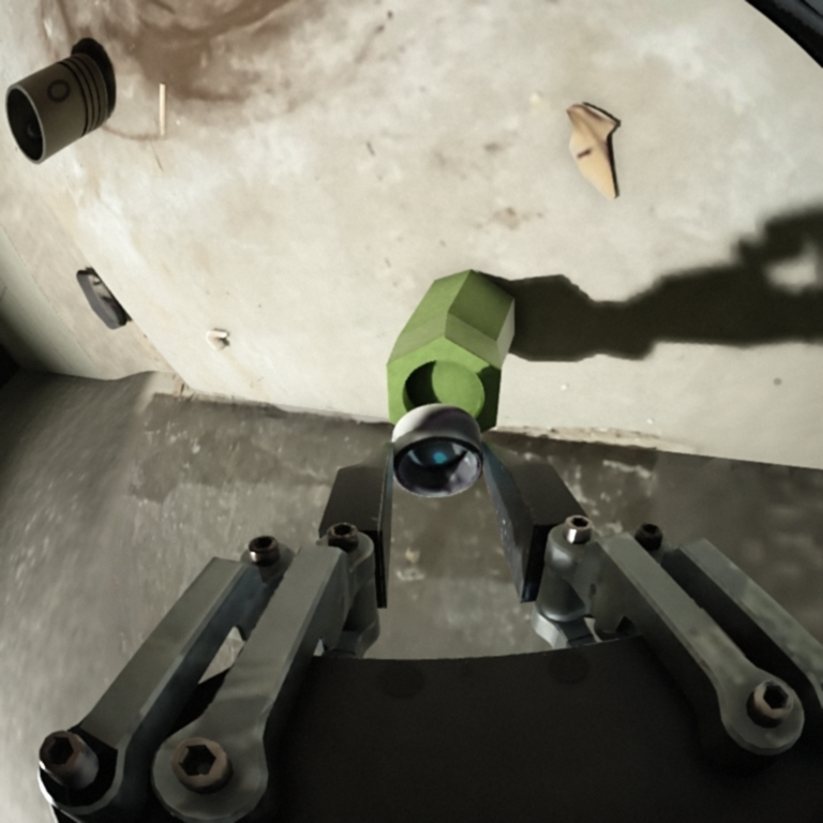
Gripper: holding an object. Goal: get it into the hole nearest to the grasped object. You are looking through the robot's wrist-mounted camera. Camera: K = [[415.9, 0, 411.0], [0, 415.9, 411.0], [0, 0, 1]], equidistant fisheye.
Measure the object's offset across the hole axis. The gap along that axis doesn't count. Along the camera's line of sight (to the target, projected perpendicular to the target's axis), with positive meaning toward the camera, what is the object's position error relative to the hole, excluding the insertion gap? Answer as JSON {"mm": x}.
{"mm": -5.1}

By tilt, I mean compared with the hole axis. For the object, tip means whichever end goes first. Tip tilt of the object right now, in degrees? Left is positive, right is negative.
+8°

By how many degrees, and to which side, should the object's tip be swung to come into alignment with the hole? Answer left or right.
8 degrees, right

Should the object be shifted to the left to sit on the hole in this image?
No

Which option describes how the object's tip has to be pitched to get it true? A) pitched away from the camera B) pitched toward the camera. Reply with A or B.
A

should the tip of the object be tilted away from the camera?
yes
